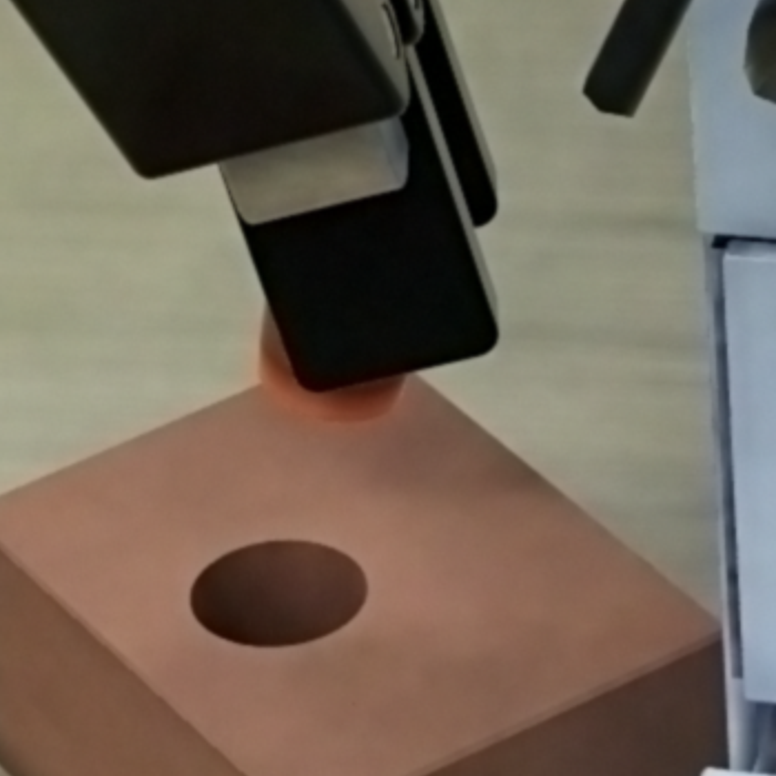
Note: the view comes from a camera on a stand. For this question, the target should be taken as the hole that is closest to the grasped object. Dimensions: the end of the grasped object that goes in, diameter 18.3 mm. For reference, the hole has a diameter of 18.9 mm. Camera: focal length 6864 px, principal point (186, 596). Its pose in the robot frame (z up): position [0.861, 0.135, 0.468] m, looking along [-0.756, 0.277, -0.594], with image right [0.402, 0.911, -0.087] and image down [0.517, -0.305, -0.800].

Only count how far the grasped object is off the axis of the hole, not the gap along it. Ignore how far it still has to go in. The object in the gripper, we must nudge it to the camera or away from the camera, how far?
To the camera, 7.3 mm.
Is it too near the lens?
No
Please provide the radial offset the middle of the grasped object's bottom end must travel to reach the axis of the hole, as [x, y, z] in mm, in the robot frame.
[4.1, -9.5, 0.0]
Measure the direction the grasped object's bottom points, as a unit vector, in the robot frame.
[-0.11, -0.23, -0.97]
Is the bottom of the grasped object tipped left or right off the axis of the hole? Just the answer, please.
Left
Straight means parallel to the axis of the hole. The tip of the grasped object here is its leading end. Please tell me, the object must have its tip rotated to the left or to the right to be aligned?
To the right.
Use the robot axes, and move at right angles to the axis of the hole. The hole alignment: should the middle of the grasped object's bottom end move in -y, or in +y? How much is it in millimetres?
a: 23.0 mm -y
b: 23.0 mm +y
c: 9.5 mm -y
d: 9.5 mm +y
c
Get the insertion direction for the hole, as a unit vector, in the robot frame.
[0.00, 0.00, -1.00]
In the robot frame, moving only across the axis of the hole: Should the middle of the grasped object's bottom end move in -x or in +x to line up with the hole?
+x
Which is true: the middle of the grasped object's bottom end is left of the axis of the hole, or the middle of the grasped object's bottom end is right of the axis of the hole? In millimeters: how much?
Right, 7.4 mm
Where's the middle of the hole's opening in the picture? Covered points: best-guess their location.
(278, 593)
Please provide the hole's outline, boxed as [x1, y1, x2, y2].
[189, 540, 367, 646]
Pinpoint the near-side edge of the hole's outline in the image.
(283, 646)
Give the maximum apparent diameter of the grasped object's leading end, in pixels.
151 px
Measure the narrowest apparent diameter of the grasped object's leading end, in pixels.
85 px
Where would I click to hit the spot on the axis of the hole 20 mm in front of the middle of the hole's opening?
(263, 439)
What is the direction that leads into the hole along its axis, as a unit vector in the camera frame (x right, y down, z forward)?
[0.09, 0.80, 0.59]
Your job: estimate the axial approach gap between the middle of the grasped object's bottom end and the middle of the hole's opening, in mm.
21.7 mm
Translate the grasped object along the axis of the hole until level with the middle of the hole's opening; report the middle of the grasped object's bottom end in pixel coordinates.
(344, 546)
